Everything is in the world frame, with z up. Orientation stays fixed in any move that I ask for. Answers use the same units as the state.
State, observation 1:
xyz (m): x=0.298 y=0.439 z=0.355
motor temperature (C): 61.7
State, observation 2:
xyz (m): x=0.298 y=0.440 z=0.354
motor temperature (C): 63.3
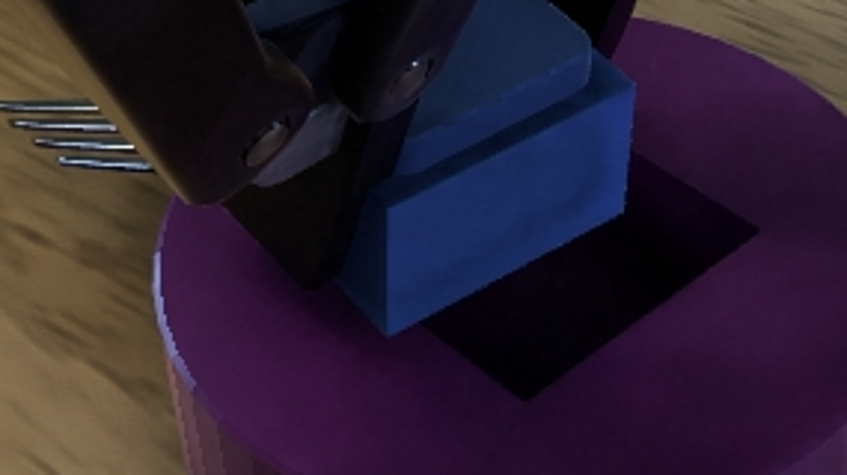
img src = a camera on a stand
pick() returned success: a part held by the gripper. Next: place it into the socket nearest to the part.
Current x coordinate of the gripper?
0.298
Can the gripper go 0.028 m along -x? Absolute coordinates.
x=0.270 y=0.440 z=0.354
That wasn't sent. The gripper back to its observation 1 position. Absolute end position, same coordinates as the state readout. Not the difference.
x=0.298 y=0.439 z=0.355
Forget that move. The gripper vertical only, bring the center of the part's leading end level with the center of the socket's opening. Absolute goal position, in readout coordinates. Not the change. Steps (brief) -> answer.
Now at x=0.298 y=0.440 z=0.354
Move by x=0.000 y=0.000 z=-0.004
x: 0.298 + 0.000 = 0.298
y: 0.440 + 0.000 = 0.440
z: 0.354 - 0.004 = 0.350
=> x=0.298 y=0.440 z=0.350
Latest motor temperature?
63.3 C
